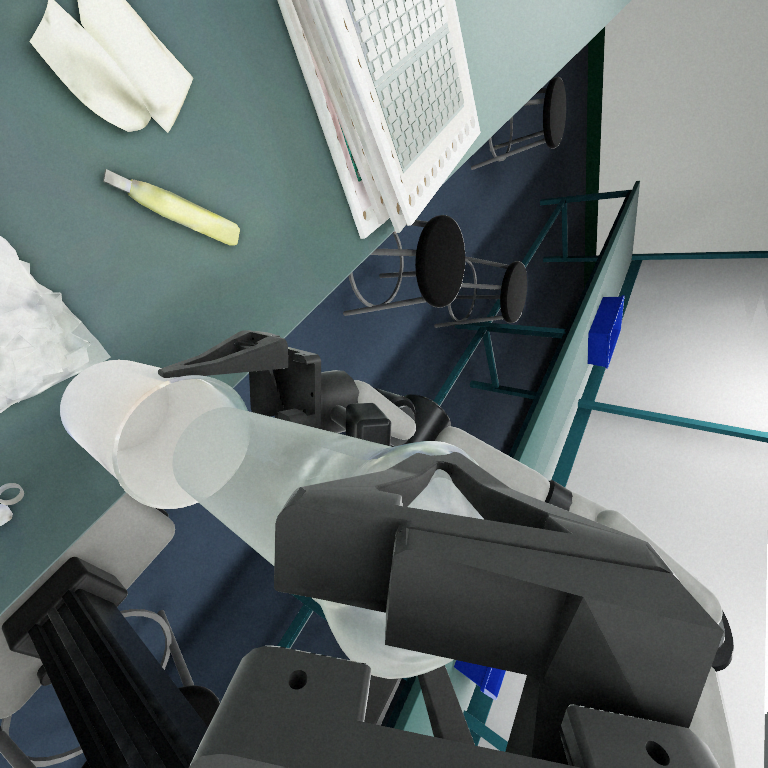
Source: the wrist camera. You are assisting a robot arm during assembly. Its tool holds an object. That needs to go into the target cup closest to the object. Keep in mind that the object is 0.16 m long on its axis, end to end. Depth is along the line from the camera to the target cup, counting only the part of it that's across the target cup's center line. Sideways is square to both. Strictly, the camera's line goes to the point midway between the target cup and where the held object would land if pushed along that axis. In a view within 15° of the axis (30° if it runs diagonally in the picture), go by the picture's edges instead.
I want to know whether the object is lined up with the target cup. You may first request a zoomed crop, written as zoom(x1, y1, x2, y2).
zoom(90, 260, 440, 610)
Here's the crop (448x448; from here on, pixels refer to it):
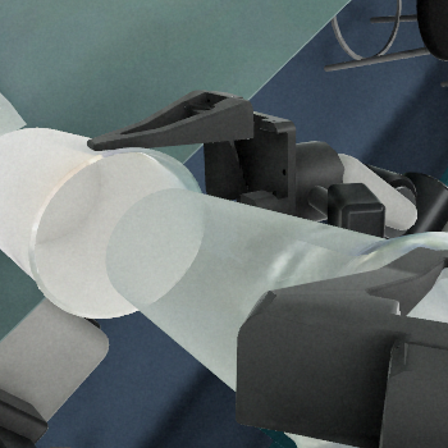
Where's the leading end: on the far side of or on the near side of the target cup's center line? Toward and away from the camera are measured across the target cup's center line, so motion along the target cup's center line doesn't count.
Near side
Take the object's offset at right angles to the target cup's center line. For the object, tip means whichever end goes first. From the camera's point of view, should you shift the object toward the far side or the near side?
The far side
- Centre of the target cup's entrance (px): [130, 233]
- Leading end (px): [165, 245]
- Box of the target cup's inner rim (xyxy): [35, 151, 202, 314]
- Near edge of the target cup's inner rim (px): [54, 194]
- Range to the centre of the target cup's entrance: 28.1 cm
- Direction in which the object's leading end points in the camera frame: [-0.81, -0.18, 0.56]
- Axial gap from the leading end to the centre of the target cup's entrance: 43 mm
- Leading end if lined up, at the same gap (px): [177, 257]
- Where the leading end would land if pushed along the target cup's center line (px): [118, 221]
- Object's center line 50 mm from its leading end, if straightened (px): [236, 281]
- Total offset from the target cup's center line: 9 mm
